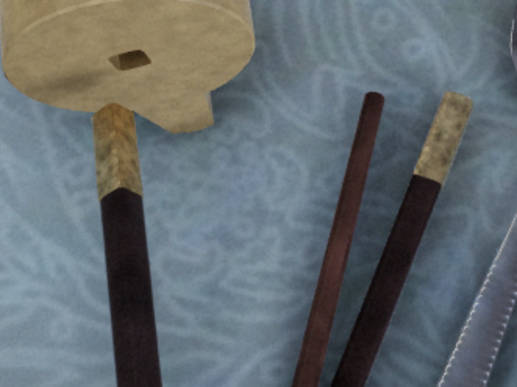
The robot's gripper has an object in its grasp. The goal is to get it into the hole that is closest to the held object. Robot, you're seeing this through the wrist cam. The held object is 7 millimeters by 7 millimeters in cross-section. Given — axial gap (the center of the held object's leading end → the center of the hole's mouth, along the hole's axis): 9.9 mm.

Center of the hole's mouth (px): (129, 60)
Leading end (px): (112, 112)
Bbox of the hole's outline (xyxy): [105, 48, 153, 71]
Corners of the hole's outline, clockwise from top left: (105, 57), (140, 48), (153, 63), (119, 71)
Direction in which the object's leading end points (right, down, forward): [-0.13, -0.75, 0.65]
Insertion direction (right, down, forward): [-0.12, -0.89, 0.44]
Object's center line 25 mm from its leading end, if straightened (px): (123, 227)
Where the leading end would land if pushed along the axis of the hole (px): (108, 69)
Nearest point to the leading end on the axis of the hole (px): (134, 103)

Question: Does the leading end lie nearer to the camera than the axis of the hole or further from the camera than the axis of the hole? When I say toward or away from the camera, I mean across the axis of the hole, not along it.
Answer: Further

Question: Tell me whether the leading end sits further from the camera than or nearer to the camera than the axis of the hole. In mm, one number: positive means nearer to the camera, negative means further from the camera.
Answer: -3

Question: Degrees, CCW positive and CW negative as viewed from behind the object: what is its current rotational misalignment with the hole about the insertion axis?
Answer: 24°

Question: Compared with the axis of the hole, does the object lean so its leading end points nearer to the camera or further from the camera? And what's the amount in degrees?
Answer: 15° further

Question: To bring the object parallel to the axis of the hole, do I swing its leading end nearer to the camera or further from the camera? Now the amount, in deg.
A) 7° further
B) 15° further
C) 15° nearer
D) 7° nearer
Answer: C
